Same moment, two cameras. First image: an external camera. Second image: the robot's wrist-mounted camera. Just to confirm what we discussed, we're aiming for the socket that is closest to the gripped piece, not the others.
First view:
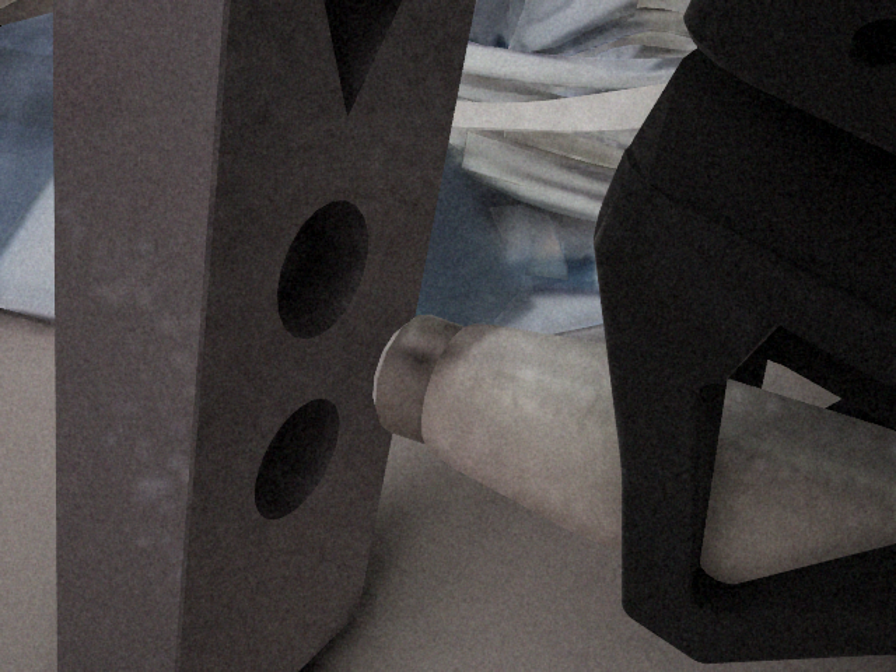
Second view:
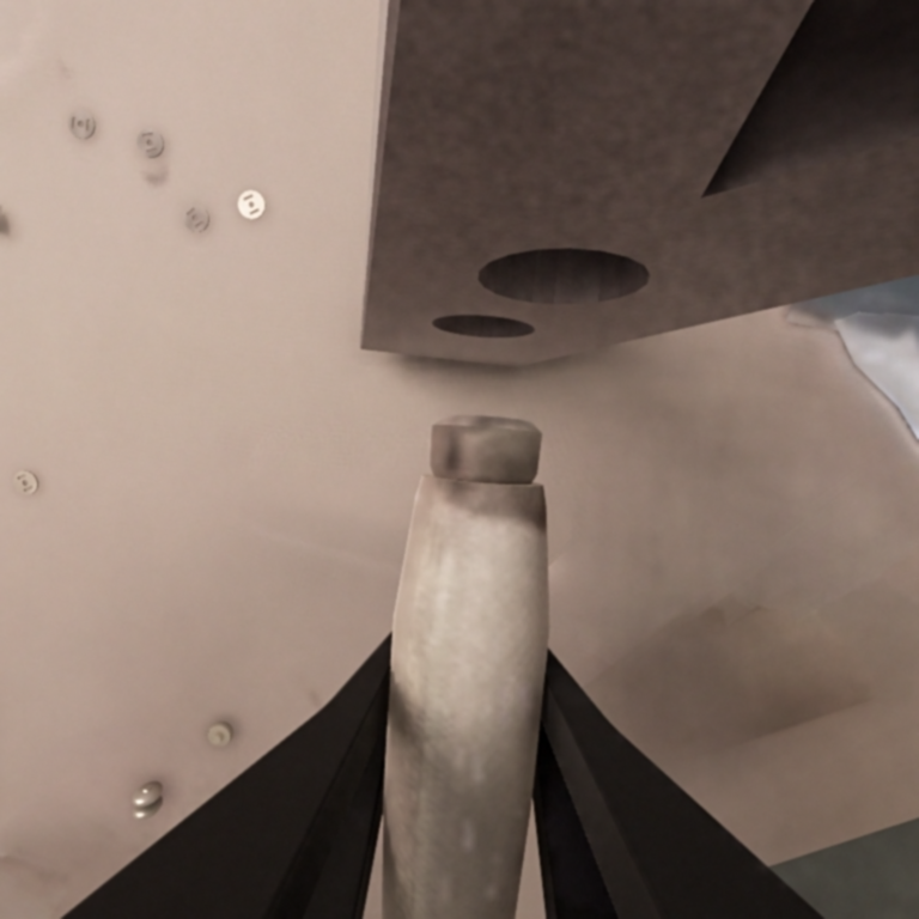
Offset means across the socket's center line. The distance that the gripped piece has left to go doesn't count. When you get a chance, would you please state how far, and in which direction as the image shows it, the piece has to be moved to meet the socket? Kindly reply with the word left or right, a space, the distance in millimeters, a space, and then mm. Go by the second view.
right 11 mm

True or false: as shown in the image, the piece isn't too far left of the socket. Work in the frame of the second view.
False

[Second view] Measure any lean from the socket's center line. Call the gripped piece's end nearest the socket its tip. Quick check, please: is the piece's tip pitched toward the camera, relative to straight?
No

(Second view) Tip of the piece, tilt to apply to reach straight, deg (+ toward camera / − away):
6°

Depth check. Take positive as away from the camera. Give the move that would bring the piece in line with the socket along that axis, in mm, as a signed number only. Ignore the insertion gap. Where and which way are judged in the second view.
-5

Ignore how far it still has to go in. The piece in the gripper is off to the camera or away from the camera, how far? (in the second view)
Away from the camera, 5 mm.

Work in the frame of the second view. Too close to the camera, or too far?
Too far.
